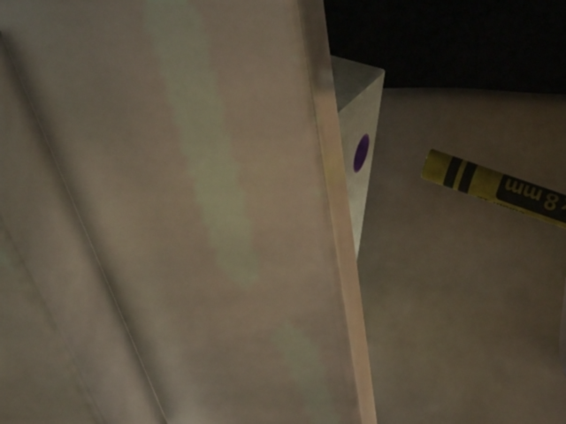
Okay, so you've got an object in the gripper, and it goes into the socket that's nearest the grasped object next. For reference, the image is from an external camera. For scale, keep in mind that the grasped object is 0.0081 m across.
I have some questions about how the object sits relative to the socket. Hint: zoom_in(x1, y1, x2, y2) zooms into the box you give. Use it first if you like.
zoom_in(300, 40, 510, 250)
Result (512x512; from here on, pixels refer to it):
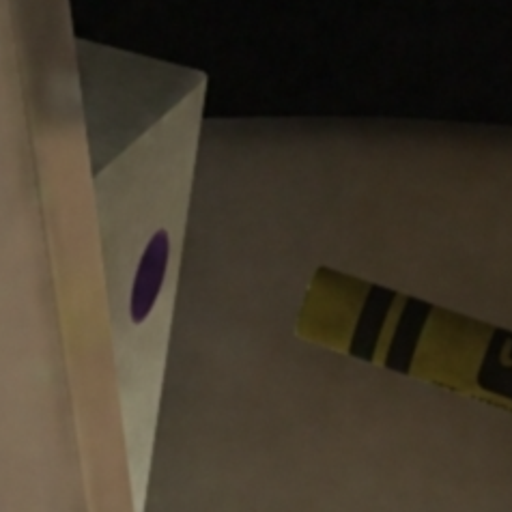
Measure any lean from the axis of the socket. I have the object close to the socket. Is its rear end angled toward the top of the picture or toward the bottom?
Bottom
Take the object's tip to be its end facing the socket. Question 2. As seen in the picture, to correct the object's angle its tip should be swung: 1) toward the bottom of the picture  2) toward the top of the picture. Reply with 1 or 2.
1
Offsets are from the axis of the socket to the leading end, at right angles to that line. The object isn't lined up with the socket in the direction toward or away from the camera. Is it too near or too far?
Too far
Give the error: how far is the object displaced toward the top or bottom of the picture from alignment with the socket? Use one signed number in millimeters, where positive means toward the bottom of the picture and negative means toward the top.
-2.3 mm
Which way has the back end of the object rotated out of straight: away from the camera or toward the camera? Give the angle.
Away from the camera, 8°
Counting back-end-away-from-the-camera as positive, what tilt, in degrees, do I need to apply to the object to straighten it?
-8 degrees
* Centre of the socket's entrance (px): (149, 276)
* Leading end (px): (307, 300)
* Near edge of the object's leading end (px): (303, 299)
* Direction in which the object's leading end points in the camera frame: [-0.92, -0.34, 0.19]
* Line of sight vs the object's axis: 84°
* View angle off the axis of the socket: 73°
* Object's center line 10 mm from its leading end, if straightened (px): (396, 326)
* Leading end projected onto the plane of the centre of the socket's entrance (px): (160, 257)
